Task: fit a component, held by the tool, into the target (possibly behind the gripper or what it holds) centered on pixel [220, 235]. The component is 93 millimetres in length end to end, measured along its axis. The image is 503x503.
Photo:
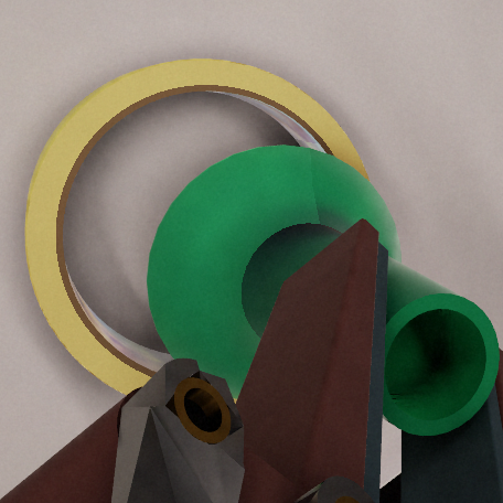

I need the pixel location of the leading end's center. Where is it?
[280, 272]

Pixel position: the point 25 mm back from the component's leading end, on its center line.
[307, 290]

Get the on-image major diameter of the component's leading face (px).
260

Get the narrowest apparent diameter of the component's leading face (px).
242

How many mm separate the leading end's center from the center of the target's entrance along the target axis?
Can't tell exactly when looking along the axis: roughly 0 to 20 mm. A look from the side would help.

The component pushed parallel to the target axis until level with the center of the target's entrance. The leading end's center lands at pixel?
[276, 270]

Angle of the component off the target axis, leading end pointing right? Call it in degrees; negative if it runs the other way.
1

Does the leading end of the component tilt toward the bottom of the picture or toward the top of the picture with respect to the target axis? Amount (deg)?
3° up

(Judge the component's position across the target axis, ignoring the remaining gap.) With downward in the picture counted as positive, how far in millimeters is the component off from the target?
+10.2 mm

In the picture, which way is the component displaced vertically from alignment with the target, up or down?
Down
